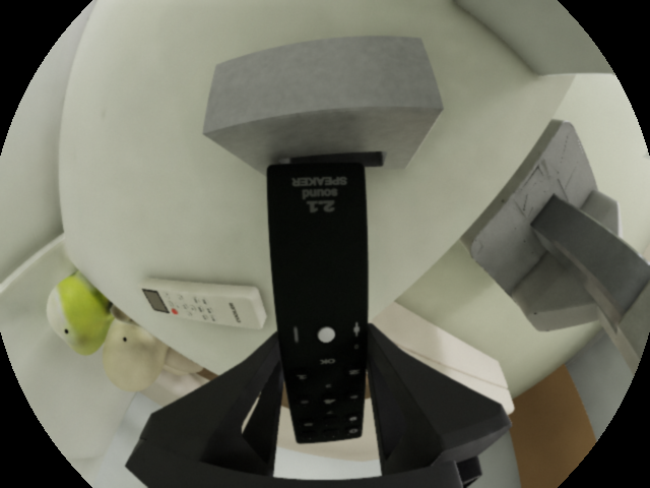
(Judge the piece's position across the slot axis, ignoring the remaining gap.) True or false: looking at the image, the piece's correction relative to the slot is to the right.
True

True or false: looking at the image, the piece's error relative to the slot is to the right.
False

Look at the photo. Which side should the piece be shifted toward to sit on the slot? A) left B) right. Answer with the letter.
B

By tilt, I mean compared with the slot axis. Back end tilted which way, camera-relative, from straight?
Away from the camera.

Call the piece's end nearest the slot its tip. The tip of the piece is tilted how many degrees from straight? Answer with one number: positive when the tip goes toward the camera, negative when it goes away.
+5°

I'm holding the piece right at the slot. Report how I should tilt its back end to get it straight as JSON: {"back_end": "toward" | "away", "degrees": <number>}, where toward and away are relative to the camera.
{"back_end": "toward", "degrees": 5}
